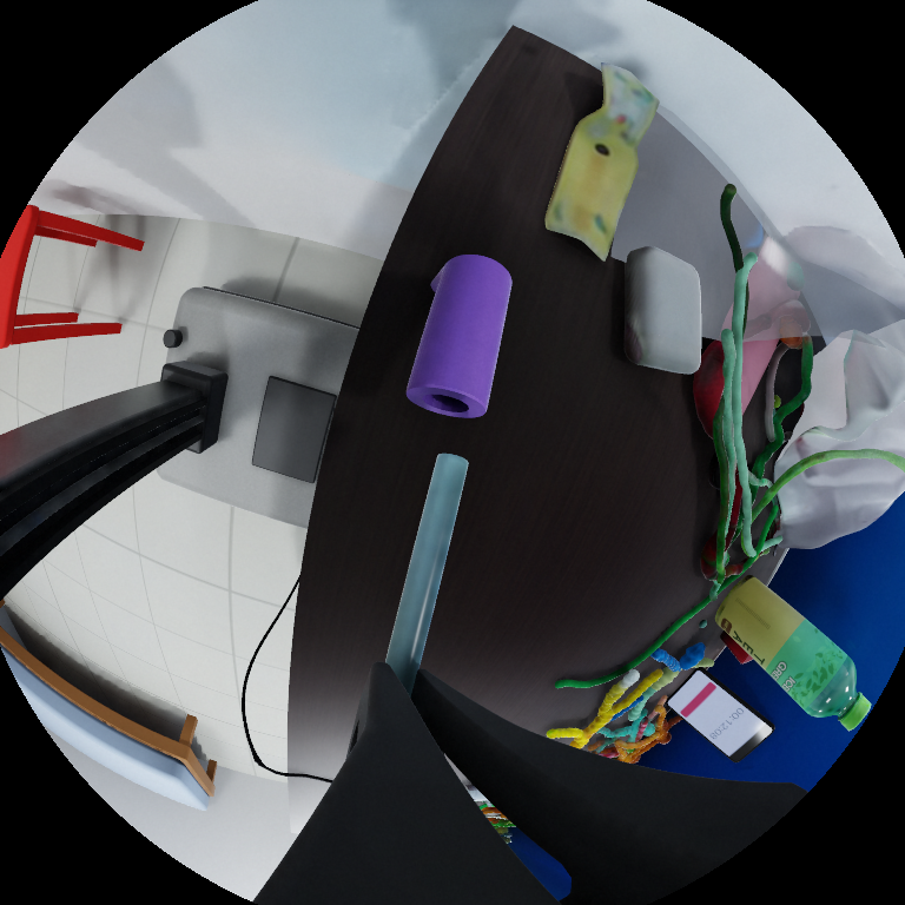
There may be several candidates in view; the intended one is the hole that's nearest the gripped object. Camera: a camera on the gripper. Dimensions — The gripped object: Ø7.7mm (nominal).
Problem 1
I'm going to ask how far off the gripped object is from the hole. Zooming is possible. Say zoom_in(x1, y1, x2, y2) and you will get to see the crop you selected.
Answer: zoom_in(280, 310, 560, 590)
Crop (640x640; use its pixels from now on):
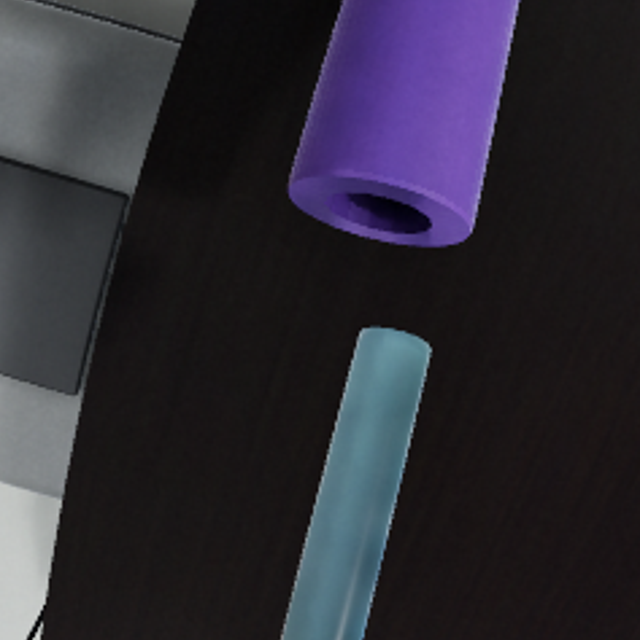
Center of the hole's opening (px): [378, 214]
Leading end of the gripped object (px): [395, 341]
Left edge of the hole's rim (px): [324, 201]
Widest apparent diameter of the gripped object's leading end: 72 px
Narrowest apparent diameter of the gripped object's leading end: 22 px
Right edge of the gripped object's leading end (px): [431, 350]
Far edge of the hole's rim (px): [376, 229]
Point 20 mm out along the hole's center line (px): [334, 398]
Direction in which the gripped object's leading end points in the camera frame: [0.23, -0.92, 0.33]
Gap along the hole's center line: 0.0127 m
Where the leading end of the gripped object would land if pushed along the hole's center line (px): [421, 229]
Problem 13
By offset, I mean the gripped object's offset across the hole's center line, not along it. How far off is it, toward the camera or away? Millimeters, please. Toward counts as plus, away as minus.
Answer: -1.8 mm
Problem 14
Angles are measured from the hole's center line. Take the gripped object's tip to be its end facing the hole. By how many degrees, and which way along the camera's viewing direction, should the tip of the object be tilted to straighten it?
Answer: 9° toward the camera
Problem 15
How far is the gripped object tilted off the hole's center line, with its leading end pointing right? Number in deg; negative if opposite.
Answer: 1
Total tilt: 9 deg
